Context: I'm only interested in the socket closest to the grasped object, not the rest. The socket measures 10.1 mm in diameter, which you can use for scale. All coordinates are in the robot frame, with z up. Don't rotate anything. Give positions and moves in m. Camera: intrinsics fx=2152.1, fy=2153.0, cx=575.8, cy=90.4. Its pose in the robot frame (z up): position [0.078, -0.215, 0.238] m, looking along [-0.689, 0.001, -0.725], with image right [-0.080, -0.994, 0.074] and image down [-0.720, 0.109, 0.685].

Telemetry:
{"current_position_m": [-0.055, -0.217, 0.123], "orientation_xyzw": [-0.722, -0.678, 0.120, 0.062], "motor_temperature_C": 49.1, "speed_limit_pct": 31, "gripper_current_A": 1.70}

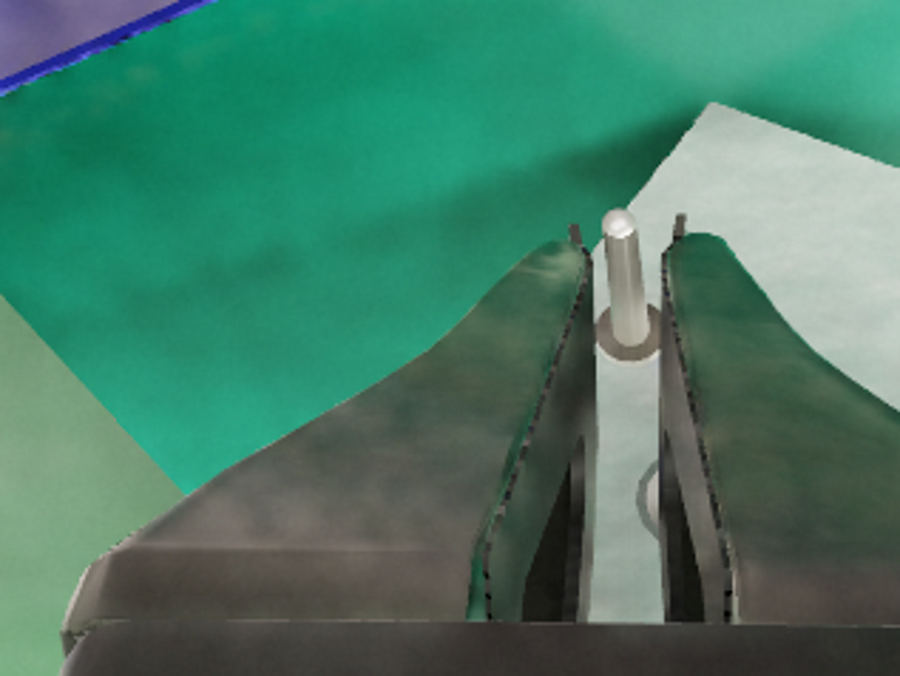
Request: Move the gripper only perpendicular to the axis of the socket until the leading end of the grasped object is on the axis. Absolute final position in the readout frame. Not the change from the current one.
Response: [-0.055, -0.222, 0.123]
